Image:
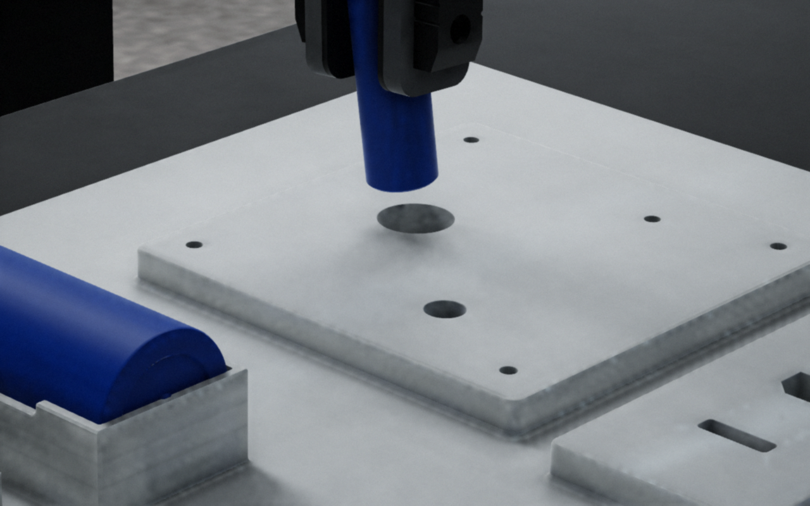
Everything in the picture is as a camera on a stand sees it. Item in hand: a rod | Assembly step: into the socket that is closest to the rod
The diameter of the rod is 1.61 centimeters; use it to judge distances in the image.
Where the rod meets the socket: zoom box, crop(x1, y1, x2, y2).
crop(280, 60, 510, 290)
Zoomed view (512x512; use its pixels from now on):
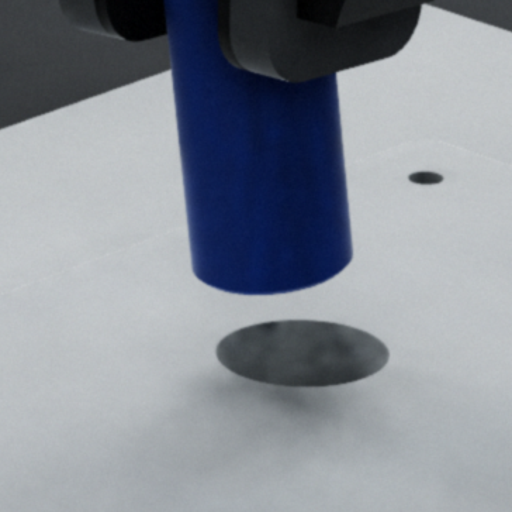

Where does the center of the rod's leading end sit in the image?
(272,264)

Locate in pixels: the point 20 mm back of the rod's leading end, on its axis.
(254,77)

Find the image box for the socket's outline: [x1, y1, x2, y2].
[217, 319, 387, 385]

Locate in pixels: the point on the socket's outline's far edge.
(303,319)

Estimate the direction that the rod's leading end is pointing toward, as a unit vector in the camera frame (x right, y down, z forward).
[0.09, 0.91, 0.42]

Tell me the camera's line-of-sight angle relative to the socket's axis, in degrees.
67°

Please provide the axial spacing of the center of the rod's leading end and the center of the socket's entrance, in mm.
10 mm

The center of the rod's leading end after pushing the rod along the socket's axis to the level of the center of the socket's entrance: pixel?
(270,358)

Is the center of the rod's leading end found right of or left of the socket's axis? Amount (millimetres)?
Left, 3 mm

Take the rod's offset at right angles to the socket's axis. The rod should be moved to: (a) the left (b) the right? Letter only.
b

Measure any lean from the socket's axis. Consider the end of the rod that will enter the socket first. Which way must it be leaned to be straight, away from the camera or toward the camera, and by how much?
Toward the camera, 2°

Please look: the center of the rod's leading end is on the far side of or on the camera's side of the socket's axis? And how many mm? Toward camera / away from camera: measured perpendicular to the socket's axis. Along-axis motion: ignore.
Camera's side, 2 mm

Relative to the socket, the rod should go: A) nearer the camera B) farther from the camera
B

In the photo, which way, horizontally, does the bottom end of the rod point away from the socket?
Right
